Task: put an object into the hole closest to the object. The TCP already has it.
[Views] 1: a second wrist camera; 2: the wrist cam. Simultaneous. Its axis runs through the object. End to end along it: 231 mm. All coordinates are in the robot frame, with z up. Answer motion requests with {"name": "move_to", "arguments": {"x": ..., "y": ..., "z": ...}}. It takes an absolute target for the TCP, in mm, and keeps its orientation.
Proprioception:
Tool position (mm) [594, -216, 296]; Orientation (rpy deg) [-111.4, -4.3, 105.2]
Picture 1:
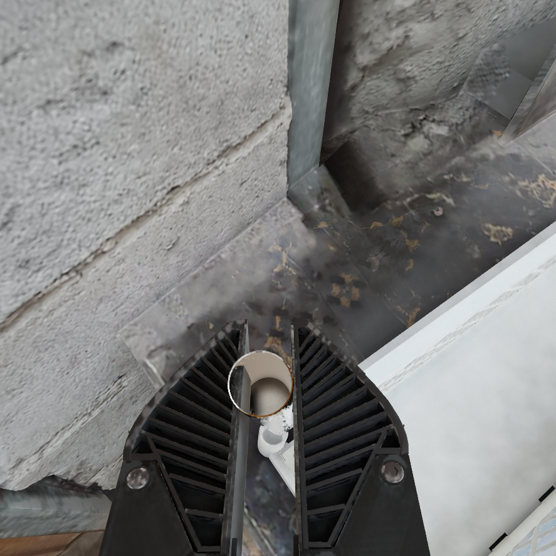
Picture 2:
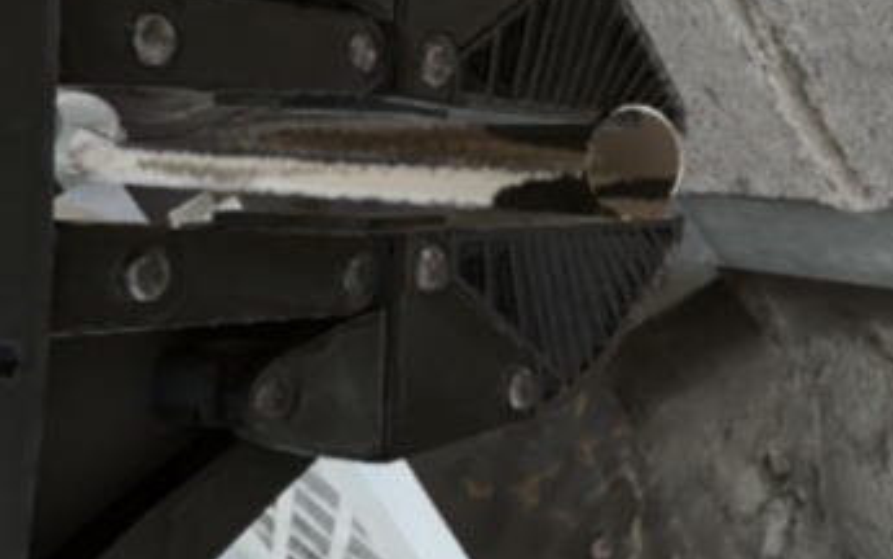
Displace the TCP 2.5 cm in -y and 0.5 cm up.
{"name": "move_to", "arguments": {"x": 594, "y": -241, "z": 301}}
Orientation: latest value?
[-111.4, -4.3, 105.2]
